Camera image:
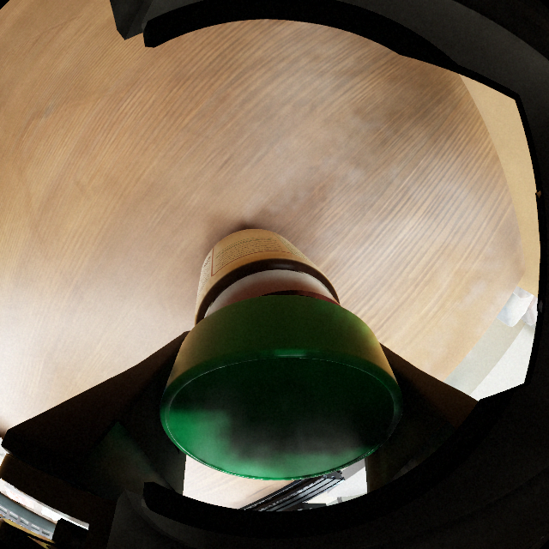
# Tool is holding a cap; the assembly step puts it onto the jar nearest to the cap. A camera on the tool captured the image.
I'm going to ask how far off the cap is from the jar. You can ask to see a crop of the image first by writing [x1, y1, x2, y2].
[90, 200, 410, 520]
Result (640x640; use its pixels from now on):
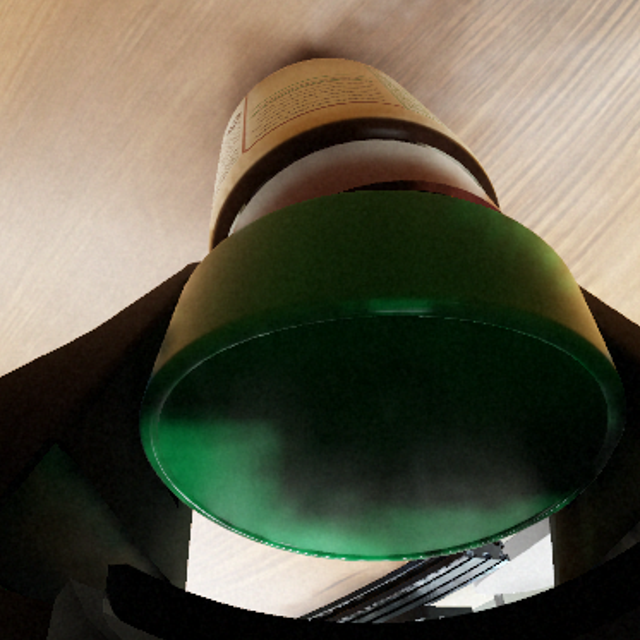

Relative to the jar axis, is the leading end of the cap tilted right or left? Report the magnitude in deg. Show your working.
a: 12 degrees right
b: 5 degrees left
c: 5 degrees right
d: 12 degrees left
Leading end at (381, 371)
20 mm back along its center line: (385, 477)
If it were straight, that would be at (415, 471)
The difference has a component of 30.6 px left
At about 7.46 px/mm, that's 30.6 / 7.46 = 4.1 mm
Its tail end leans asin(4.1 / 20) = 12° that way, so its leading end points right
Final answer: a

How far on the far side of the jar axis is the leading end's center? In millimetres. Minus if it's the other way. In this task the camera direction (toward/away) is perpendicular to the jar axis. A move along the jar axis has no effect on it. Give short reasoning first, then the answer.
Leading end at (381, 371), jar at (386, 323)
Gap along the axis ≈ 14.2 mm
Pushed straight on, it lands at (362, 316)
Its miss has a component of 13.8 px closer to the camera
Scale that way ≈ 3.96 px/mm
Offset = 13.8 / 3.96 = 3.5 mm
Final answer: -3.5
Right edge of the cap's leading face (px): (585, 323)
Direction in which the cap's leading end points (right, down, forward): [-0.01, -0.41, 0.91]
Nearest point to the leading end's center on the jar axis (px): (406, 377)
